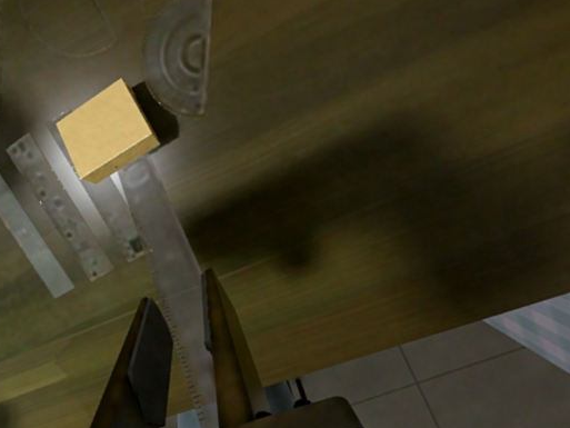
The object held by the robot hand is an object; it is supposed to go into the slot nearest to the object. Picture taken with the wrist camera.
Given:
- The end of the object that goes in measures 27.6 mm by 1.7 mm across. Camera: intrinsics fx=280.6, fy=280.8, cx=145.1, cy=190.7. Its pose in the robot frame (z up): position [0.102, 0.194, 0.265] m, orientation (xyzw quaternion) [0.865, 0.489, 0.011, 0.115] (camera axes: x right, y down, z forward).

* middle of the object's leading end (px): x=132, y=162
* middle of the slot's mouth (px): x=132, y=157
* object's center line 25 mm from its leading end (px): x=142, y=186
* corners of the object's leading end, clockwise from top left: x=117, y=170, x=147, y=152, x=148, y=153, x=118, y=171
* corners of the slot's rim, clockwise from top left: x=114, y=166, x=149, y=145, x=151, y=147, x=117, y=168
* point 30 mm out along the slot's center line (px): x=150, y=191
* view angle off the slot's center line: 65.8°
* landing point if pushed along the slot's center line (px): x=130, y=158
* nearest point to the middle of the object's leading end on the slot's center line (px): x=134, y=160
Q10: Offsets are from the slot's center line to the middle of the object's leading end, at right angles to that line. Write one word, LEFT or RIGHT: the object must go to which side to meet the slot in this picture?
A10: RIGHT
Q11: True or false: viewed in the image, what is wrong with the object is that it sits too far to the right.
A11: False
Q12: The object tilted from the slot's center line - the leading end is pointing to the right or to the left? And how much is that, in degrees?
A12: 4.4° right
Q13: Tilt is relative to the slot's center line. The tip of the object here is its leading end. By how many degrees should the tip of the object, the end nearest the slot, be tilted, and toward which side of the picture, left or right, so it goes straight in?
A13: 4.4° to the left
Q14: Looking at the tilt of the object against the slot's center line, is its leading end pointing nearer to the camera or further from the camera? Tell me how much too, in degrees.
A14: 19.5° further
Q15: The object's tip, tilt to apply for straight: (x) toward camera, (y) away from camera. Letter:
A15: x
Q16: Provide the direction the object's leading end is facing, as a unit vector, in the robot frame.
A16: [-0.71, 0.01, -0.70]
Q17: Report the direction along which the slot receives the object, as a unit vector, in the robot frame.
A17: [-0.91, 0.00, -0.42]
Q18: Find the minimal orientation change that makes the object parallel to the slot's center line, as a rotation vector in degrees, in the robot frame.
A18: [0, 20, 1]
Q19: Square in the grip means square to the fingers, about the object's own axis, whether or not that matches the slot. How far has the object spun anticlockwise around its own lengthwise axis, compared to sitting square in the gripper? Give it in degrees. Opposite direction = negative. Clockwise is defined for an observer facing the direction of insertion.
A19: -1.4
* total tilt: 19.9°
